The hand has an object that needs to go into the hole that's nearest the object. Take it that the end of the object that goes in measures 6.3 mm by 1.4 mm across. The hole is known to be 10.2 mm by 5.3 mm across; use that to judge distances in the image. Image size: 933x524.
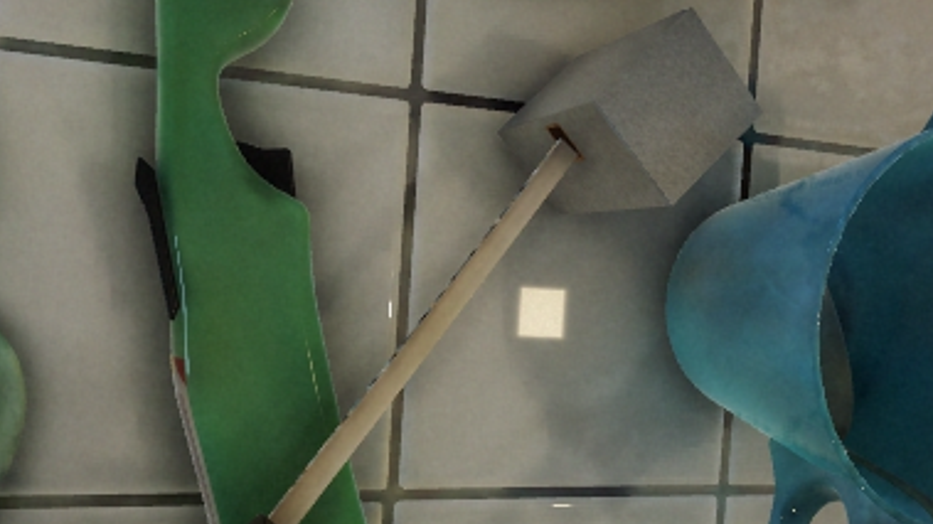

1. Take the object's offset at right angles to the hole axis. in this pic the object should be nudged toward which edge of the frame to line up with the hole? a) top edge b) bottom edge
a
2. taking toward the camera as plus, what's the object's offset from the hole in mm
+1.8 mm
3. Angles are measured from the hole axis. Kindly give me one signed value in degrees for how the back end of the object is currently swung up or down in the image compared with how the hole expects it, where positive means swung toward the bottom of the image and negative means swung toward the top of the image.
+8°
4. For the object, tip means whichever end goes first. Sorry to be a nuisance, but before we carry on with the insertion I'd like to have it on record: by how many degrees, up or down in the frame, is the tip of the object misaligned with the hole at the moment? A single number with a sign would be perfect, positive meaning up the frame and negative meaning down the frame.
+8°
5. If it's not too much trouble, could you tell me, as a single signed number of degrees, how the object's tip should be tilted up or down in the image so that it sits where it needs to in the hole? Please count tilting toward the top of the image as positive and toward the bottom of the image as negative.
-8°
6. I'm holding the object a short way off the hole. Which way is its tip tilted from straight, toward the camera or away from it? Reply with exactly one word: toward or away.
away
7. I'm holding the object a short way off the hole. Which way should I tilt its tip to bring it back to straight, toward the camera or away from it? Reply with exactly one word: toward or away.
toward
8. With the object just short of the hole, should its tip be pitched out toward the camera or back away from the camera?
Out toward the camera
